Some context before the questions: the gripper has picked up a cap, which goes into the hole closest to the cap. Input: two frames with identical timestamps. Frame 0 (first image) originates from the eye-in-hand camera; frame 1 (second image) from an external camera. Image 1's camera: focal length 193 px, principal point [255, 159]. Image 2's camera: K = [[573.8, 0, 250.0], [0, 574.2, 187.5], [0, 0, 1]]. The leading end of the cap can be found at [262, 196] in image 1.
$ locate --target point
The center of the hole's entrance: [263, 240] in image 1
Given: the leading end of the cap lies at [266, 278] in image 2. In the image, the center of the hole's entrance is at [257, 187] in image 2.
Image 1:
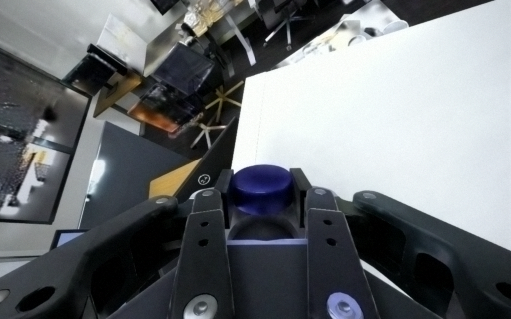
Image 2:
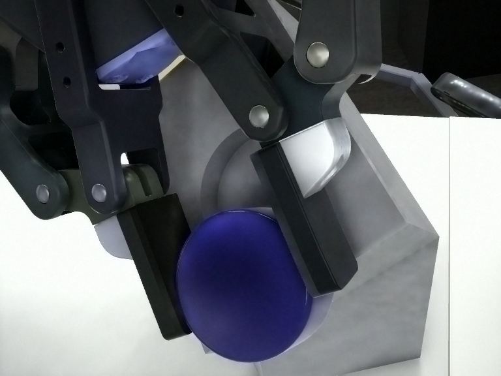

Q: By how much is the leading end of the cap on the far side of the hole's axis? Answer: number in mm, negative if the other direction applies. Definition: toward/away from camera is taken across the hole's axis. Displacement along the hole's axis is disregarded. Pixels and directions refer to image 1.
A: 29

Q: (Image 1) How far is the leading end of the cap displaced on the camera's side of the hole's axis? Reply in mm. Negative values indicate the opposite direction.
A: -29

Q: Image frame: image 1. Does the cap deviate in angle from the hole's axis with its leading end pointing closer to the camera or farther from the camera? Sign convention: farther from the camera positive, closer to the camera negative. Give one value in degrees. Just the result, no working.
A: -12.0
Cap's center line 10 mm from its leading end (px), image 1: [262, 184]
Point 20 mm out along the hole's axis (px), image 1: [262, 219]
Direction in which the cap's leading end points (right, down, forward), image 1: [0.04, 0.92, 0.40]
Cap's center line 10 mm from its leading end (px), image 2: [249, 284]
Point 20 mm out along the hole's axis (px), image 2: [220, 174]
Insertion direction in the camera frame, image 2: [0.52, 0.18, 0.84]
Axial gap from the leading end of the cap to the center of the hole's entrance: 6 mm
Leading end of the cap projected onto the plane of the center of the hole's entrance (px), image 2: [276, 279]
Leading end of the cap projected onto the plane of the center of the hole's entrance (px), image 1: [262, 203]

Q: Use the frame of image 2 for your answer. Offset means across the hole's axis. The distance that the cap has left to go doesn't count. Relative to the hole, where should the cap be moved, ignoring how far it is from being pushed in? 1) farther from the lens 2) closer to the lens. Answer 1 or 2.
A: 1

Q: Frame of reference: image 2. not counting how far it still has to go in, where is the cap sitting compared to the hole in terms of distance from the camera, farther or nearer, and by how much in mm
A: nearer, 14 mm
